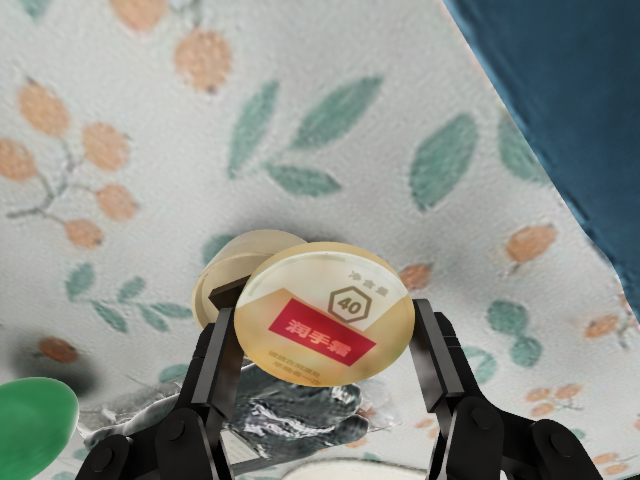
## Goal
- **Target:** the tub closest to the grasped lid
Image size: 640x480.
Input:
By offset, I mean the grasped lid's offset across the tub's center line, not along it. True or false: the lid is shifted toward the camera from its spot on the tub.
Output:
True

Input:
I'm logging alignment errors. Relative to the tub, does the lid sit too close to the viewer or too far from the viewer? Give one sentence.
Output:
It sits too close to the viewer.
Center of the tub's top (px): (263, 313)
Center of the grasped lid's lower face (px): (324, 314)
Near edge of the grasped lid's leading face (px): (338, 241)
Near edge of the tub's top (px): (266, 251)
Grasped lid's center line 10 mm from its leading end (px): (324, 331)
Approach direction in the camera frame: [-0.01, -0.45, 0.90]
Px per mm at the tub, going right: 2.1
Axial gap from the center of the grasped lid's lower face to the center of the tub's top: 6.9 mm
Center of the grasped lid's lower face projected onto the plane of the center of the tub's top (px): (323, 304)
